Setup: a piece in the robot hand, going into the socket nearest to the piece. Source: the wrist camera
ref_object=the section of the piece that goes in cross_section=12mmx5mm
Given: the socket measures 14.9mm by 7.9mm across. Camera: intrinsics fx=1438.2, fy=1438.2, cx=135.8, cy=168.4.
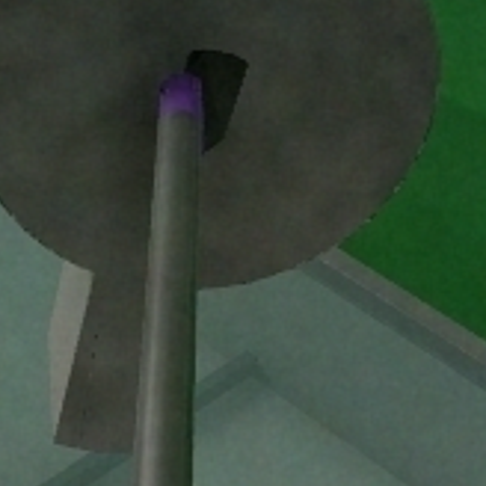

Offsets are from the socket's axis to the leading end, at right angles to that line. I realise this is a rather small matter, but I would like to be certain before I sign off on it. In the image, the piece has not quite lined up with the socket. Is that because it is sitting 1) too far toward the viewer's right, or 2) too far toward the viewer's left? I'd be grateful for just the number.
2

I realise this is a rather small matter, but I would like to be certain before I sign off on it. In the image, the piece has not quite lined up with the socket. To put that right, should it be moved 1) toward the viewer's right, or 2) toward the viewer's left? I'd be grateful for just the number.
1

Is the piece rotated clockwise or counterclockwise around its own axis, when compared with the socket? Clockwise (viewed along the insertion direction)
Counterclockwise

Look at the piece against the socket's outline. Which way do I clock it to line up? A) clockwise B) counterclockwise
A

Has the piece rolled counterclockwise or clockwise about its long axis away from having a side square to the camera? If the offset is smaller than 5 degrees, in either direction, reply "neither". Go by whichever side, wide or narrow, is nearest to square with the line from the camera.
Counterclockwise

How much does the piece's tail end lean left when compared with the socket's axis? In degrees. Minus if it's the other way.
7.0

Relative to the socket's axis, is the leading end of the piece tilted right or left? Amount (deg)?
Right, 7.0 degrees

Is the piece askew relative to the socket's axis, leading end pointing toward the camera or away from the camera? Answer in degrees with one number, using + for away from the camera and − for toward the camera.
2.6

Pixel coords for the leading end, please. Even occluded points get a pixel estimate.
(183,111)

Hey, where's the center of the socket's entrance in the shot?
(205,101)

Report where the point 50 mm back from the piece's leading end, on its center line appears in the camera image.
(173,356)

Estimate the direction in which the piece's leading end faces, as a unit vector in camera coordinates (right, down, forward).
[0.05, -0.52, 0.85]

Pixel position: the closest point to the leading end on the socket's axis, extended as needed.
(207,109)

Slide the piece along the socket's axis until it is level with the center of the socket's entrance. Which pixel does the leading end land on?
(182,102)

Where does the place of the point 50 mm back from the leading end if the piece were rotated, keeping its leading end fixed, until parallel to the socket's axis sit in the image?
(237,362)
